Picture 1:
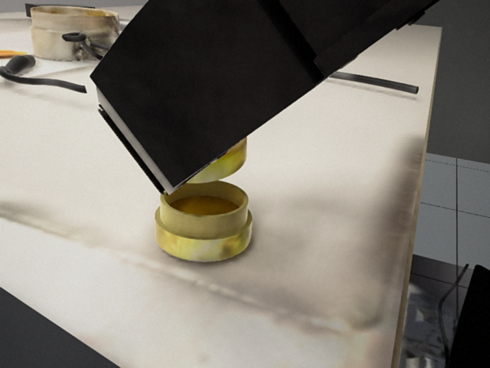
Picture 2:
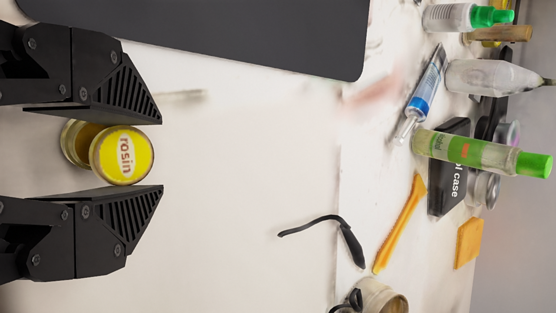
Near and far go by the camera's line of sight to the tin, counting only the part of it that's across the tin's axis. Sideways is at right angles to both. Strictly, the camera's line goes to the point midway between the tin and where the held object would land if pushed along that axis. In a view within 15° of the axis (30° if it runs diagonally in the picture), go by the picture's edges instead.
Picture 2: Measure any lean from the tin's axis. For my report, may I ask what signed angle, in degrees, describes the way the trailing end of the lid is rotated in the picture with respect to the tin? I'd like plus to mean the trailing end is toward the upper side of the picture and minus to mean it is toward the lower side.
+9.3°
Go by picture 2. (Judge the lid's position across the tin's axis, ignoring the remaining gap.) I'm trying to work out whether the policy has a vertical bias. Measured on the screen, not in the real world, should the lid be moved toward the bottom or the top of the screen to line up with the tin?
Top
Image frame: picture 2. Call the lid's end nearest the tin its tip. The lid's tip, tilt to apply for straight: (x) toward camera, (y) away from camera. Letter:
x
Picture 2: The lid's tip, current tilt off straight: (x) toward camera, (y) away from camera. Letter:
y
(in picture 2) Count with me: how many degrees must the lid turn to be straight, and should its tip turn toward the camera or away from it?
8.6 degrees, toward the camera.
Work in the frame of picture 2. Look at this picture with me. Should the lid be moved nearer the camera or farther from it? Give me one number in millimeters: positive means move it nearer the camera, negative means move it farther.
+7 mm
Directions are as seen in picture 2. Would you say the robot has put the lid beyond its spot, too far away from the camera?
Yes
